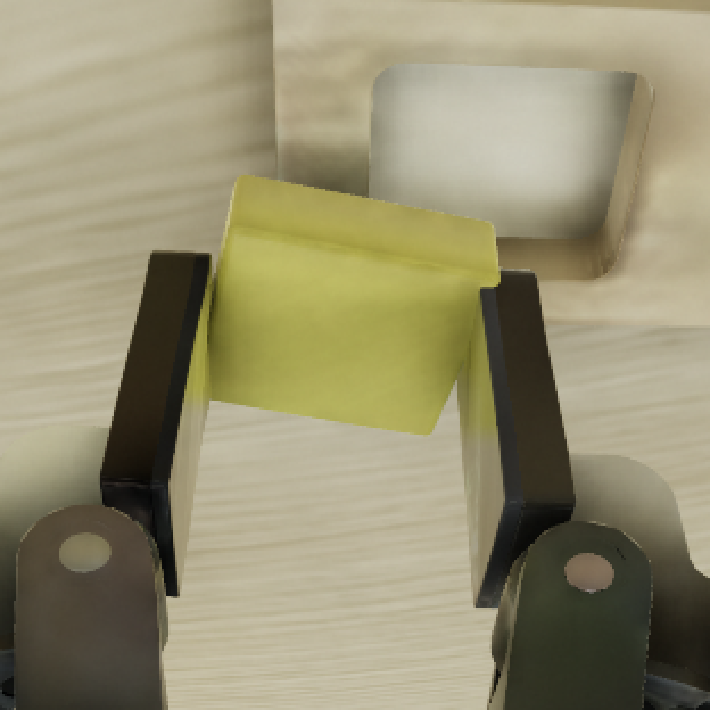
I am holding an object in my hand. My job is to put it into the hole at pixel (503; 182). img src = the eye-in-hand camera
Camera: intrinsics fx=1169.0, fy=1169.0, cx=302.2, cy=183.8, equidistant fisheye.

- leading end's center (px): (341, 282)
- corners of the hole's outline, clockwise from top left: (373, 62), (660, 73), (611, 284), (362, 278)
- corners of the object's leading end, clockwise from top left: (237, 168), (496, 218), (429, 378), (200, 338)
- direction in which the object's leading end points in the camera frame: [0.05, -0.62, 0.78]
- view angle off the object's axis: 43.1°
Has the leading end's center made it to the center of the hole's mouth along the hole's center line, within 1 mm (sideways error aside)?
no
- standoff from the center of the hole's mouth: 1.17 cm
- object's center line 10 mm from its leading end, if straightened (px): (339, 340)
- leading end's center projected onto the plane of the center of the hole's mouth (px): (342, 221)
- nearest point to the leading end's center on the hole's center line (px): (512, 242)
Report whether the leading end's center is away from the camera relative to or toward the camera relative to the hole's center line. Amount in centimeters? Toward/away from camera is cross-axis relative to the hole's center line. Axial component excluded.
0.52 cm away
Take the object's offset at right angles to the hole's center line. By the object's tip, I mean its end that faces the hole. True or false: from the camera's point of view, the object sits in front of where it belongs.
False
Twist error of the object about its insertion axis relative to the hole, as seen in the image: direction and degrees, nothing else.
clockwise 11.6°
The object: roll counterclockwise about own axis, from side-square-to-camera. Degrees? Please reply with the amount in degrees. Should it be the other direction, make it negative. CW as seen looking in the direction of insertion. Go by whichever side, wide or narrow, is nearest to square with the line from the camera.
-11.7
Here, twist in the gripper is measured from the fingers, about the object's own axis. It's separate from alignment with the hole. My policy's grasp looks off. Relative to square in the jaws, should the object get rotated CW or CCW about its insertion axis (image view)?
CCW
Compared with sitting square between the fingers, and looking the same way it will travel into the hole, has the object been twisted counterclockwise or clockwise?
clockwise
